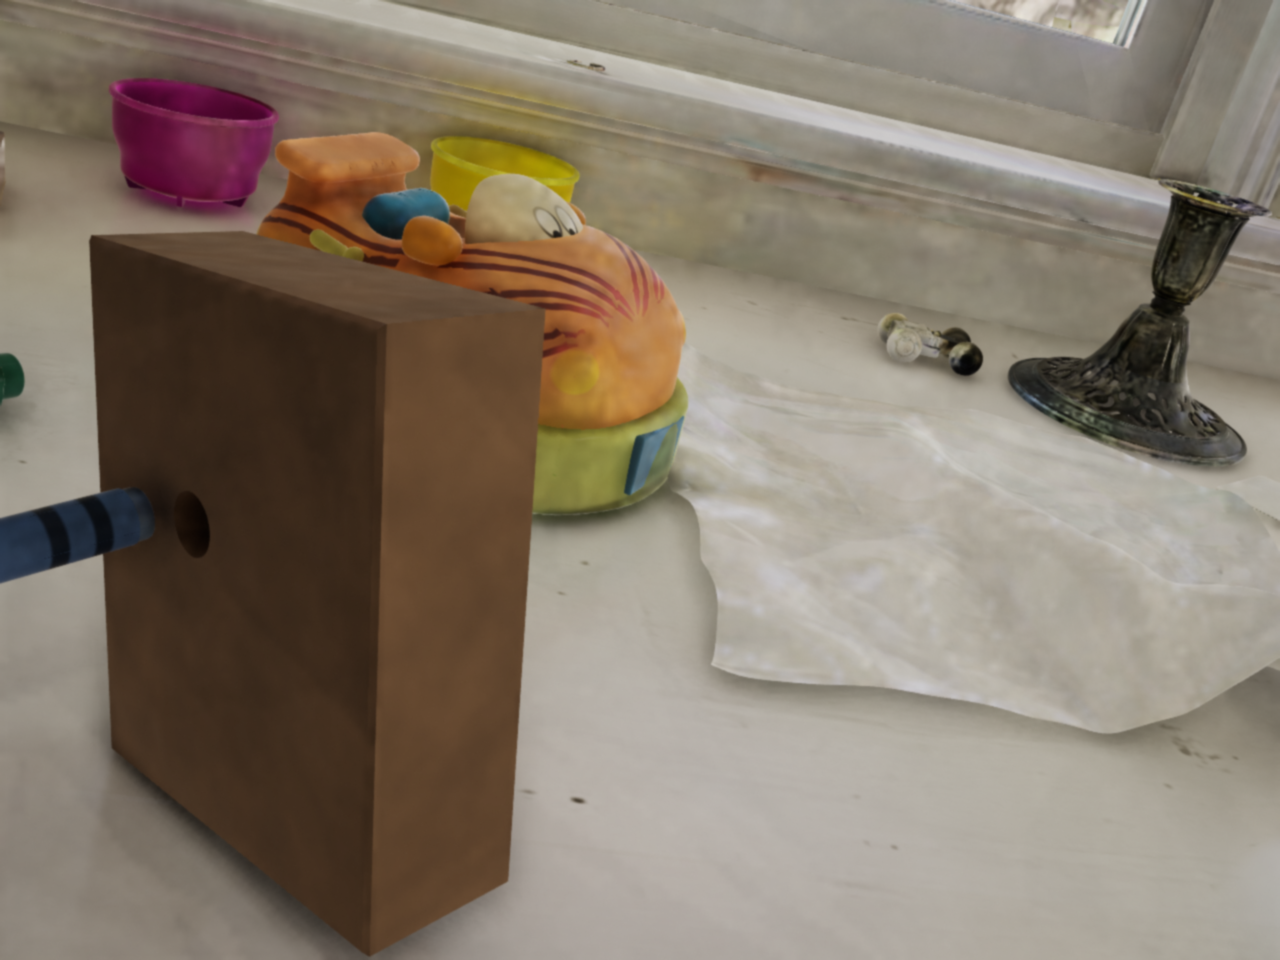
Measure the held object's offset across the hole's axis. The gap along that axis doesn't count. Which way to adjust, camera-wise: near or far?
Near.

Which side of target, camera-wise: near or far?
Far.

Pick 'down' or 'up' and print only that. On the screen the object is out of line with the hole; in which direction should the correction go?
down

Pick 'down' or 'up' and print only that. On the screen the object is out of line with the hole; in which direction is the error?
up

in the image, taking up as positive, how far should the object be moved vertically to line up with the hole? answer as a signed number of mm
-3 mm

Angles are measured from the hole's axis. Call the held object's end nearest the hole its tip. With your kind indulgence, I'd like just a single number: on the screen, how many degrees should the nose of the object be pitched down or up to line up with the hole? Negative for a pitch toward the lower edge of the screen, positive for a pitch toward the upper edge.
-4°
